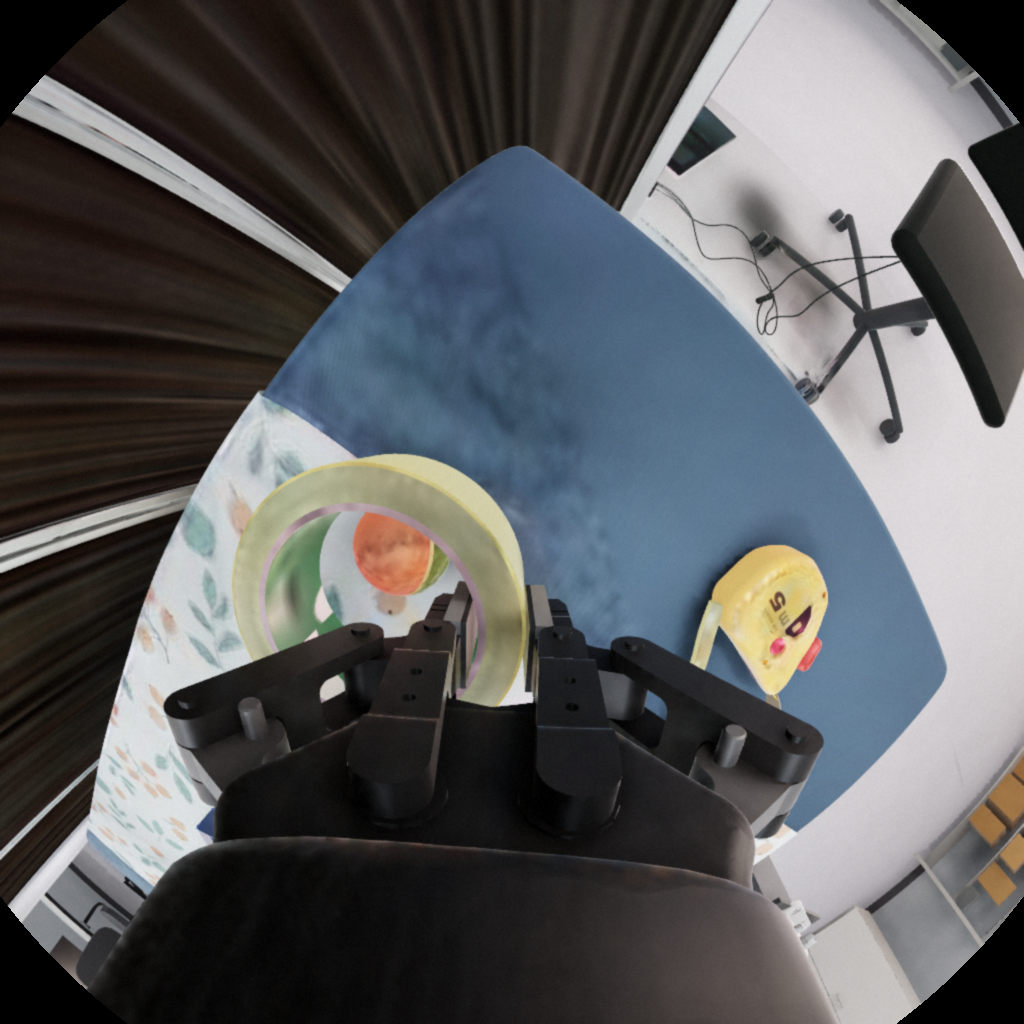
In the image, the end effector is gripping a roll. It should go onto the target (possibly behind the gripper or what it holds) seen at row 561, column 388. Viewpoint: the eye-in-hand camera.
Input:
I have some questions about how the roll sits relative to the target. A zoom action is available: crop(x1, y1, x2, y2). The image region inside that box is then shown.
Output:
crop(260, 400, 590, 730)
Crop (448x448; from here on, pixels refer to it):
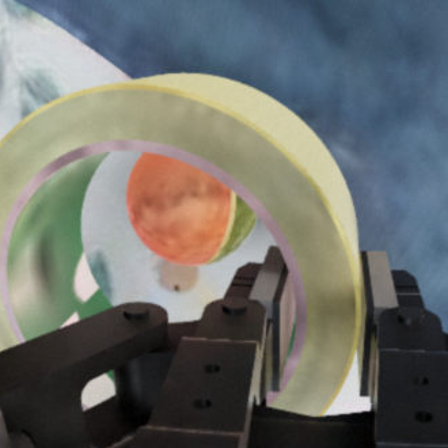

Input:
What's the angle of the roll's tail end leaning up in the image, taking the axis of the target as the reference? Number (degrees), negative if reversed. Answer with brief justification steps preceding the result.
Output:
Leading end at [189, 242]
30 mm back along its center line: [161, 278]
If it were straight, that would be at [161, 281]
The difference has a component of 2.4 px up in the image
At about 3.49 px/mm, that's 2.4 / 3.49 = 0.7 mm
Its tail end leans asin(0.7 / 30) = 1° that way, so its leading end points down in the image
Answer: 1

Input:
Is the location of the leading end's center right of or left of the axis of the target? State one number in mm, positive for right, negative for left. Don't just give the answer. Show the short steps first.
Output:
Leading end at [189, 242], target at [173, 218]
Gap along the axis ≈ 10.3 mm
Pushed straight on, it lands at [197, 231]
Its miss has a component of 23.1 px right
Scale that way ≈ 2.93 px/mm
Offset = 23.1 / 2.93 = 7.9 mm
Answer: 7.9

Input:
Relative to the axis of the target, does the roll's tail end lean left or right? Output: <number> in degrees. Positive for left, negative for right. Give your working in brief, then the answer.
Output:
Leading end at [189, 242]
30 mm back along its center line: [161, 278]
If it were straight, that would be at [161, 281]
The difference has a component of 0.6 px right
At about 3.57 px/mm, that's 0.6 / 3.57 = 0.2 mm
Its tail end leans asin(0.2 / 30) = 0° that way
Answer: 0

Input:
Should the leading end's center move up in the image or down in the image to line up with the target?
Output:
up

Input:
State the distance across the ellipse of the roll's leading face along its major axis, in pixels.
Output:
328

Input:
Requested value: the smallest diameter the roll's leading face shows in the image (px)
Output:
298

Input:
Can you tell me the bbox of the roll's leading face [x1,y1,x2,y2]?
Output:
[41, 73, 357, 384]

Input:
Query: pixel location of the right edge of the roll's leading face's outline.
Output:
[358, 245]

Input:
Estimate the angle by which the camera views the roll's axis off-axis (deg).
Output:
24
